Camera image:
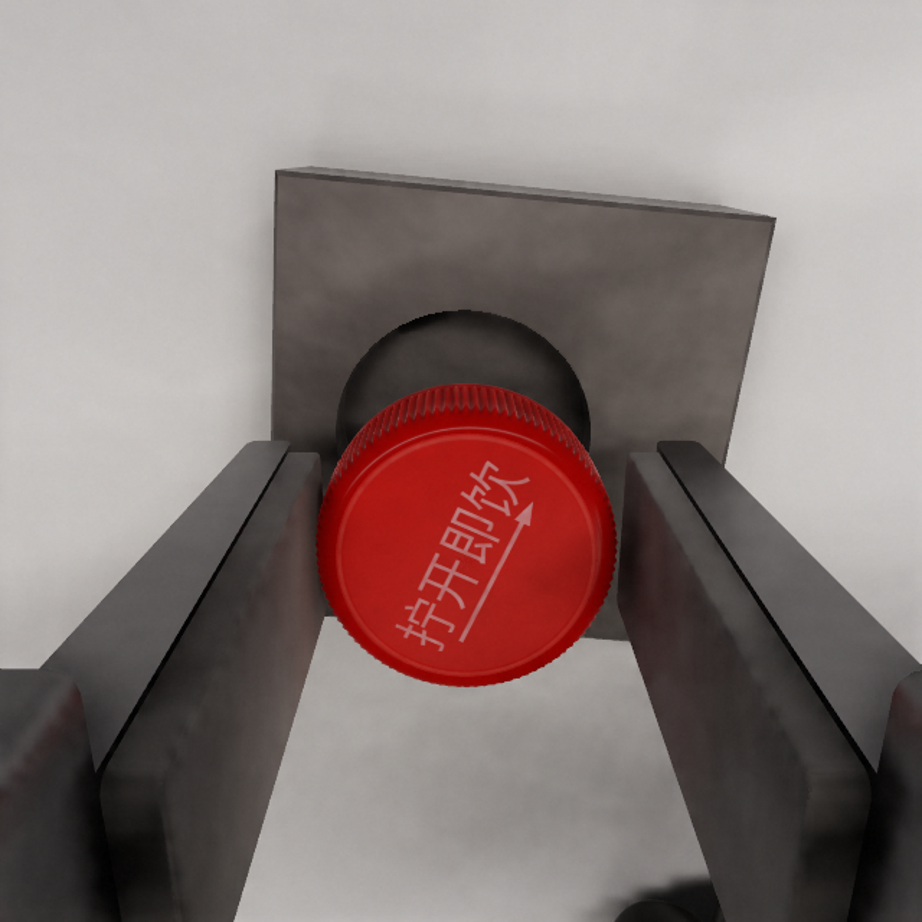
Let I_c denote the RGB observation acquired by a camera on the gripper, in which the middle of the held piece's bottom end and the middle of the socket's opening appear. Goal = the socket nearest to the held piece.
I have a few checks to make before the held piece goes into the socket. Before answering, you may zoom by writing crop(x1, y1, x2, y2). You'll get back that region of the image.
crop(100, 170, 630, 700)
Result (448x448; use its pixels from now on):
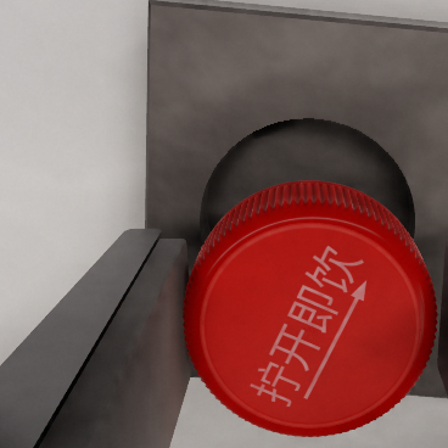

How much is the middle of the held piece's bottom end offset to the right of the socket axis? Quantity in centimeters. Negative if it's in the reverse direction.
0.04

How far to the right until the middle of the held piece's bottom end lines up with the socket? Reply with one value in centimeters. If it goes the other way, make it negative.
-0.04

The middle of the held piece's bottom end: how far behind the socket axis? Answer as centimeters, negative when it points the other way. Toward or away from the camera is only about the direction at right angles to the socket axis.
0.41

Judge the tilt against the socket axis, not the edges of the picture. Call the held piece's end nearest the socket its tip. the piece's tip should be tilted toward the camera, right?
yes

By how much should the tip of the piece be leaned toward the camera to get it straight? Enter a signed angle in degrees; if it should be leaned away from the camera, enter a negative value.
4°

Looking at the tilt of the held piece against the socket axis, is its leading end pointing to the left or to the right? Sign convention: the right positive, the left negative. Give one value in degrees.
-1

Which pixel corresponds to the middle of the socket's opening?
(307, 226)

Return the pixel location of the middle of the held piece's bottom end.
(309, 292)

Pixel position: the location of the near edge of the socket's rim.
(308, 118)

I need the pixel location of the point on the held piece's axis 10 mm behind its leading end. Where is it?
(310, 321)

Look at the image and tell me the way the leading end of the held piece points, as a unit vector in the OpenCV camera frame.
[-0.01, -0.28, 0.96]

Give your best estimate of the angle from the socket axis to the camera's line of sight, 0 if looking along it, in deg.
19

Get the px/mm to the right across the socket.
6.8

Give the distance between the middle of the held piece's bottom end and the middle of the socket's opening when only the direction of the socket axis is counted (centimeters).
1.46

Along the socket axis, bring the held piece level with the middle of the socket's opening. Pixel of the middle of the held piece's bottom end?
(309, 252)
